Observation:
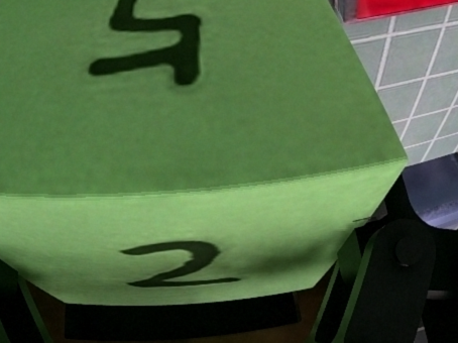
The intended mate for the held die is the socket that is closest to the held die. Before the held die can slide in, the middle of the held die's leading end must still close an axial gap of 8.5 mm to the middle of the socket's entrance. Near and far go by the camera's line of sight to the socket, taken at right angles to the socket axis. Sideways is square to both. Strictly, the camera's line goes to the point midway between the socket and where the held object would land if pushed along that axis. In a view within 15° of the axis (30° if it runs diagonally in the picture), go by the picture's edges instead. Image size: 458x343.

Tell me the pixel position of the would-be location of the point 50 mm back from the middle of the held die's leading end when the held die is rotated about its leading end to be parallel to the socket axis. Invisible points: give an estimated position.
(140, 99)
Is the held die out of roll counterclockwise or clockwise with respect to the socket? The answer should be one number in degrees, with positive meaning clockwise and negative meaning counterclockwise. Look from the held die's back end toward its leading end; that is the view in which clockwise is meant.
1
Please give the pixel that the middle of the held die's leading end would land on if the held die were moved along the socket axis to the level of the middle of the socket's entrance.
(186, 205)
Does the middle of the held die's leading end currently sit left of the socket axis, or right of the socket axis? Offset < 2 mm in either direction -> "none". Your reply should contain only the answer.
Right
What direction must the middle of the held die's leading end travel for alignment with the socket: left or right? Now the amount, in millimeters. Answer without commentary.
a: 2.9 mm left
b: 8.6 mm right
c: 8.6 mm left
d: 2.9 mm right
c
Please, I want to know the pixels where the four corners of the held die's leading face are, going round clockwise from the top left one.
(87, 115), (273, 100), (313, 290), (64, 303)
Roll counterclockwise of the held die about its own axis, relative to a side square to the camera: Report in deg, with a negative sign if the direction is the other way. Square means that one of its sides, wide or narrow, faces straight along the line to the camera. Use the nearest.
-8
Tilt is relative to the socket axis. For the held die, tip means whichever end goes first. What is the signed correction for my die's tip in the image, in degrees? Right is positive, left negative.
5°
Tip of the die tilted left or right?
Left
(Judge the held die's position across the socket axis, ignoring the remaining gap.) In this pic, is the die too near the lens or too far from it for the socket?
Too far
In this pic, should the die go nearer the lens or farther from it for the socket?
Nearer
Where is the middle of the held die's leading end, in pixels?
(182, 195)
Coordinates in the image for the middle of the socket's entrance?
(171, 230)
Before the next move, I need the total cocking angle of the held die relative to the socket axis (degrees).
6°
